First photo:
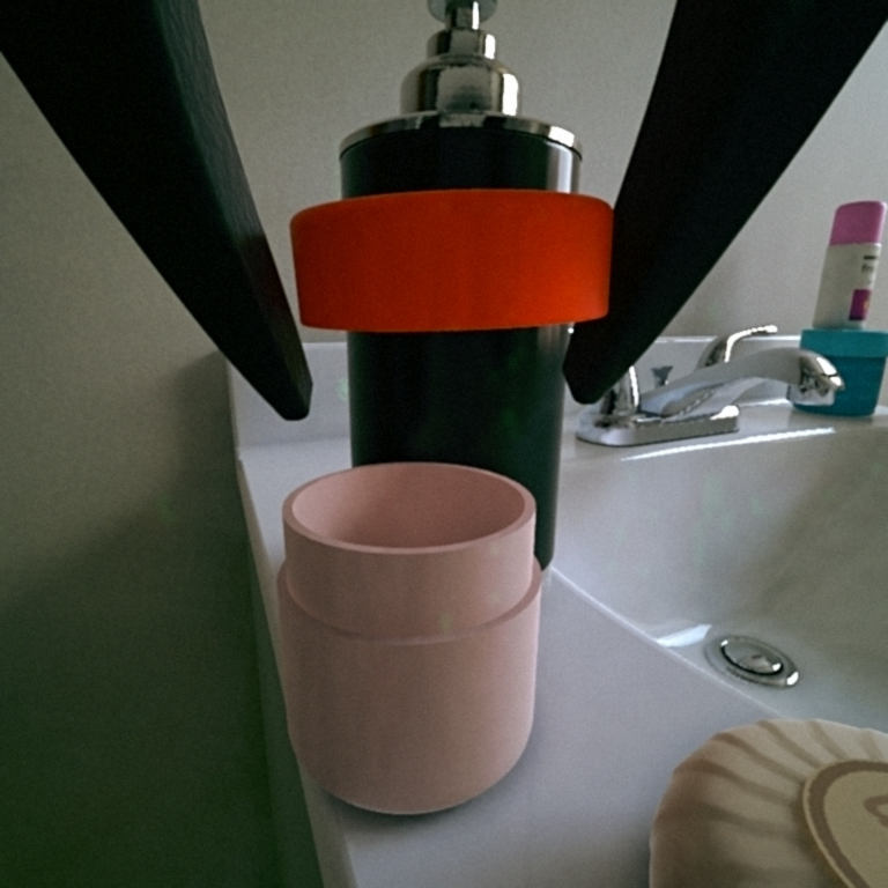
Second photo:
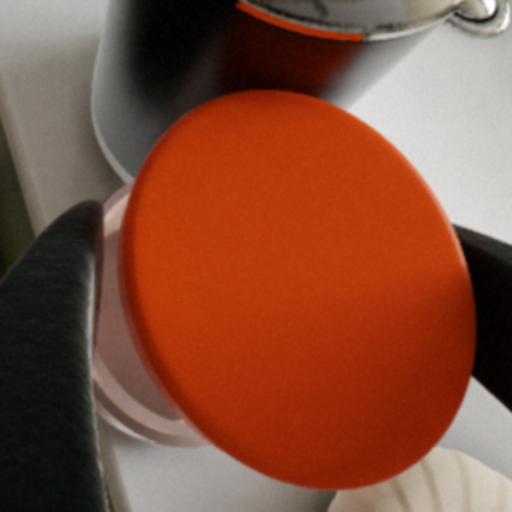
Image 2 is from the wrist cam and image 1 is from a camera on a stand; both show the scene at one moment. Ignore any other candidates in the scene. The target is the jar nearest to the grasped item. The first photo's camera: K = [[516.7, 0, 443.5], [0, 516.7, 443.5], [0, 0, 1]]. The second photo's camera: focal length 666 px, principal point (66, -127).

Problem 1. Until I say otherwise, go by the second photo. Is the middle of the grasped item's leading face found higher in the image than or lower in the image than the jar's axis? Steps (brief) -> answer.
Leading end at (269, 270), jar at (187, 290)
Gap along the axis ≈ 35.9 mm
Pushed straight on, it lands at (223, 296)
Its miss has a component of 6.2 px down in the image
Scale that way ≈ 5.3 px/mm
Offset = 6.2 / 5.3 = 1.2 mm
Answer: lower
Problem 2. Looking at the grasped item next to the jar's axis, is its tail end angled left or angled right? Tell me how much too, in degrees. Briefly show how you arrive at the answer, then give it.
Leading end at (269, 270)
10 mm back along its center line: (284, 264)
If it were straight, that would be at (286, 260)
The difference has a component of 2.8 px left
At about 5.87 px/mm, that's 2.8 / 5.87 = 0.5 mm
Its tail end leans asin(0.5 / 10) = 3° that way, so its leading end points right
Answer: left, 3°
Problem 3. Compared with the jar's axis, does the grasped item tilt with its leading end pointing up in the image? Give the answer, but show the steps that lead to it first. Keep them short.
Leading end at (269, 270)
10 mm back along its center line: (284, 264)
If it were straight, that would be at (286, 260)
The difference has a component of 3.4 px down in the image
At about 6.9 px/mm, that's 3.4 / 6.9 = 0.5 mm
Its tail end leans asin(0.5 / 10) = 3° that way, so its leading end points up in the image
Answer: yes
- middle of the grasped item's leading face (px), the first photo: (452, 316)
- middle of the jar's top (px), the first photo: (410, 497)
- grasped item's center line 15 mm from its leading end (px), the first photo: (450, 230)
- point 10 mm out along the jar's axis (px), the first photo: (410, 450)
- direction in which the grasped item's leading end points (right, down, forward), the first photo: [0.03, 0.95, 0.30]
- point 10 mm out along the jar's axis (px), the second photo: (196, 283)
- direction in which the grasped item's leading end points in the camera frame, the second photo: [0.00, 0.59, 0.81]
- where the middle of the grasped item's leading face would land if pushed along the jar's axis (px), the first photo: (450, 498)
